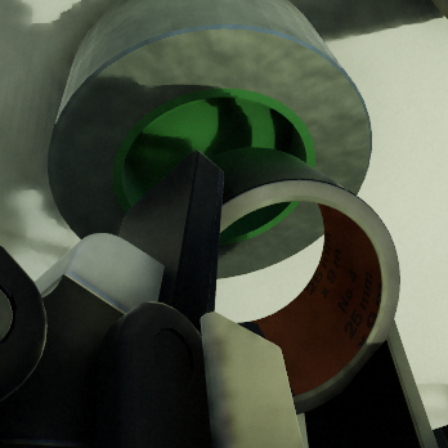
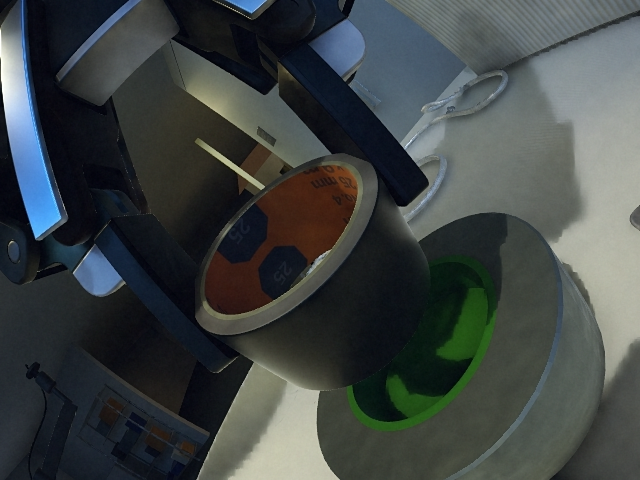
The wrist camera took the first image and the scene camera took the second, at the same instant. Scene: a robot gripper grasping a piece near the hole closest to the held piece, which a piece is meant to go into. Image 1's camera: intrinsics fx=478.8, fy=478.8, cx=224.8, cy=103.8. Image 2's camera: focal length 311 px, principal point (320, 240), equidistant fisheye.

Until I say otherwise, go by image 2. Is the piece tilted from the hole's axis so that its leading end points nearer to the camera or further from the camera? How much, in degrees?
further, 23°

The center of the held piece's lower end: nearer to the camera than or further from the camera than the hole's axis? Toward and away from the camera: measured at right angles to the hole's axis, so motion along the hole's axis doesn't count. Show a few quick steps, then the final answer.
Image 2: leading end at (338, 299), hole at (411, 336)
Image 1: leading end at (247, 244), hole at (216, 176)
Let g be the gap along the axis, d the offset away from image 2's camera, and s the offset downward in image 2
s ≈ 2.7 mm
In image 2 it looks 19.2 mm out along the axis: 0.82 g + 0.57 d - 0.01 s = 19.2
In image 1 it looks 4.2 mm across the axis (right is positive): -0.69 d + 0.72 s = 4.2
Solving: g = 25.7 mm, d = -3.3 mm
=> nearer

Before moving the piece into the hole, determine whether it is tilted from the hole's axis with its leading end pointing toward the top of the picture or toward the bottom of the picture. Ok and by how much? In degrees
down, 8°

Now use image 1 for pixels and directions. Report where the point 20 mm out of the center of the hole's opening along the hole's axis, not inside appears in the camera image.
(226, 230)

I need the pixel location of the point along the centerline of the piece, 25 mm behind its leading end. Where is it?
(286, 302)

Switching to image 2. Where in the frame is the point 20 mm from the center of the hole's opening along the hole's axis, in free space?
(358, 300)

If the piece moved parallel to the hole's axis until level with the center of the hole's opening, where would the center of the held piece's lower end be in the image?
(411, 348)

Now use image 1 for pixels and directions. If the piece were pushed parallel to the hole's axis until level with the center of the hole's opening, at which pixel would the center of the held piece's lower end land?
(231, 172)
